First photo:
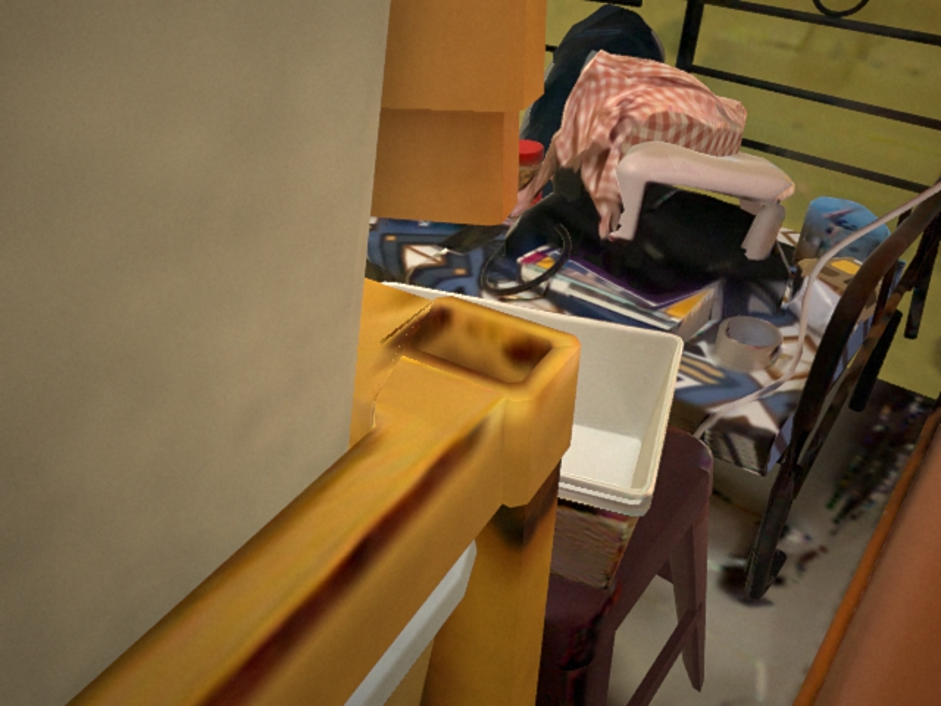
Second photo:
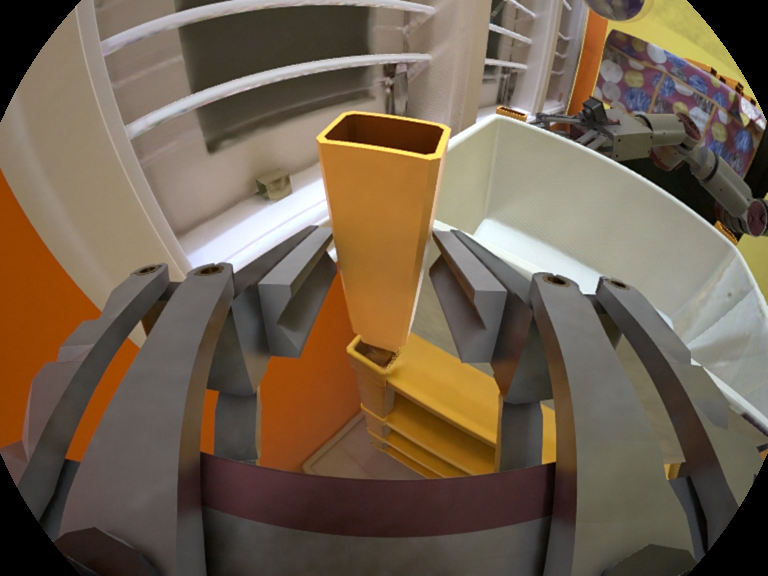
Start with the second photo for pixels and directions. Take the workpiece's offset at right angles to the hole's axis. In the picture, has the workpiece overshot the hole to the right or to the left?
It has overshot to the right.
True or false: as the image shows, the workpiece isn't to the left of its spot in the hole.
True
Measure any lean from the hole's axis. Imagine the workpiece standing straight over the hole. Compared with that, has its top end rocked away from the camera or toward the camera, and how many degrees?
Toward the camera, 7.1 degrees.
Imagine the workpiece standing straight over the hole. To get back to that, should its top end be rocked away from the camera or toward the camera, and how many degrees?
Away from the camera, 7.1 degrees.
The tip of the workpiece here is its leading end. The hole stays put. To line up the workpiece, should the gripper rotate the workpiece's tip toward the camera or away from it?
Rotate the tip 7.1° toward the camera.
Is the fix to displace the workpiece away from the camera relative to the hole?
Yes
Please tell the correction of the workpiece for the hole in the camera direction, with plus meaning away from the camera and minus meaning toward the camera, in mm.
+4.4 mm
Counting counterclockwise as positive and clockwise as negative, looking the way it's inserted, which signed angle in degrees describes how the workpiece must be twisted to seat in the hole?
-16.7°
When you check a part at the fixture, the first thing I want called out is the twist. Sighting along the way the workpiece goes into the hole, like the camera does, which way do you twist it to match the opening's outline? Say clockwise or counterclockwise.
clockwise
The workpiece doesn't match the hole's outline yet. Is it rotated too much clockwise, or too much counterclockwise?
It's rotated too much counterclockwise.
